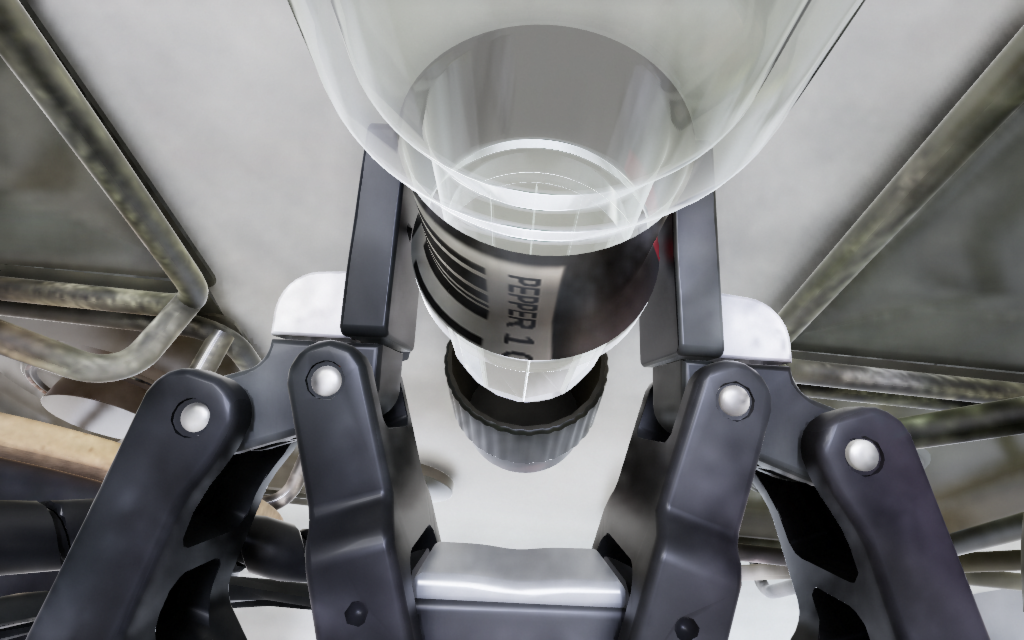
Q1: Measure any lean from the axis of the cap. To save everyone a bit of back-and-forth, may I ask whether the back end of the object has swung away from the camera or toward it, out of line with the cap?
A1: Toward
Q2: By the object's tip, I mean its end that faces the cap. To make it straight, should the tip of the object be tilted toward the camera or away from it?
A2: The tip should be tilted 13° toward the camera.
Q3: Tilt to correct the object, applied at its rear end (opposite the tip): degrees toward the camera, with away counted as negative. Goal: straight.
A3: -13°
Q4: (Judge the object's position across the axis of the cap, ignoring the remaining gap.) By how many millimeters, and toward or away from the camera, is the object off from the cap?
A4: 3 mm away from the camera.
